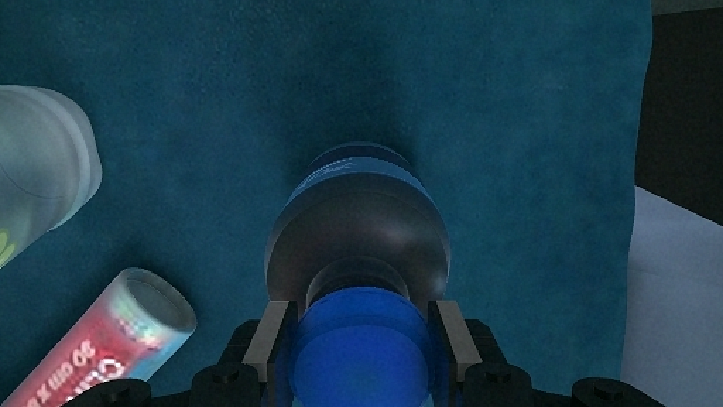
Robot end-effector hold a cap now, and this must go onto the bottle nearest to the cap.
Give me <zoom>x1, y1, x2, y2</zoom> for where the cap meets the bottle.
<zoom>280, 187, 500, 407</zoom>
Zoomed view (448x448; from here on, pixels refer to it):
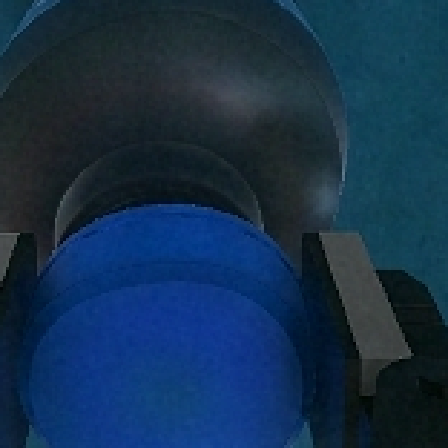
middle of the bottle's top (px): (160, 285)
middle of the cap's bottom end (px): (168, 320)
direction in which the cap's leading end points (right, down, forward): [-0.01, -0.31, 0.95]
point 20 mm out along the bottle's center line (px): (163, 365)
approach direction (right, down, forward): [-0.02, -0.25, 0.97]
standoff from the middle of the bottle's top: 5.2 mm
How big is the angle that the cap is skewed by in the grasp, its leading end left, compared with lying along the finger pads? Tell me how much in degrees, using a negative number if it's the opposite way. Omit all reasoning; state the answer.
1
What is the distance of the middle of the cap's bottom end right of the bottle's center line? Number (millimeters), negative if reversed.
0.8
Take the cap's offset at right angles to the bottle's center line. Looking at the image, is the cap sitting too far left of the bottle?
No
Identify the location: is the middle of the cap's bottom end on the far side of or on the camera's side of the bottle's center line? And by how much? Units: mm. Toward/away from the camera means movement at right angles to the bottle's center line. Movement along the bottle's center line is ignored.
2.3 mm to the far side
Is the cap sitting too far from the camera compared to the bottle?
Yes
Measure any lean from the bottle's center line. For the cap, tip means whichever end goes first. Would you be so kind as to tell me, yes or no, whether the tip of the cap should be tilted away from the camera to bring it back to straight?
Yes
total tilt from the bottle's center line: 4°
